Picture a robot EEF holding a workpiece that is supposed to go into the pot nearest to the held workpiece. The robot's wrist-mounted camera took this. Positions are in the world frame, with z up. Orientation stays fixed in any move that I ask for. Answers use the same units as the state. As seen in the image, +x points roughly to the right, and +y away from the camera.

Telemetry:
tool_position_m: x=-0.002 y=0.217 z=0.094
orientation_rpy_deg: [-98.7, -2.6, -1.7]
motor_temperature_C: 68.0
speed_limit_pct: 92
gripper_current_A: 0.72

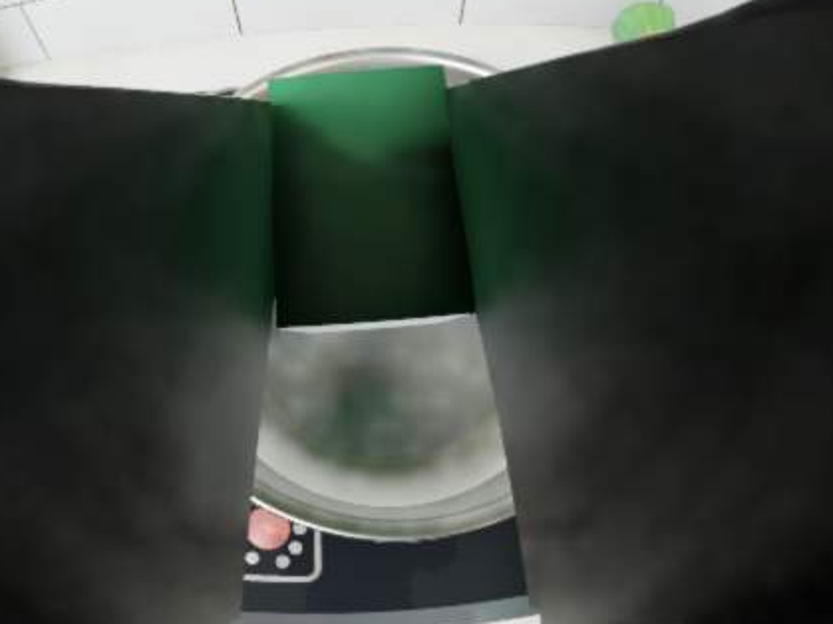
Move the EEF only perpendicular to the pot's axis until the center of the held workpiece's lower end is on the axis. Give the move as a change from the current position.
x=0.007 y=0.001 z=0.000
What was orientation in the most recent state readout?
[-98.7, -2.6, -1.7]
